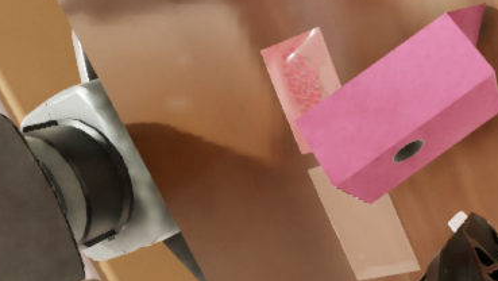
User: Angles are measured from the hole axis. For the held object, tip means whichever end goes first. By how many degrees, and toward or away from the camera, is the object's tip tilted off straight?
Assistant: 12.1 degrees, toward the camera.

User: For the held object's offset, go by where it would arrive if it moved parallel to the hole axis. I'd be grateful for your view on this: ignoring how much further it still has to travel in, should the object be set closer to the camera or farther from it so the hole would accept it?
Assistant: closer

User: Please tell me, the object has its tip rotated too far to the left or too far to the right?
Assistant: Too far to the left.
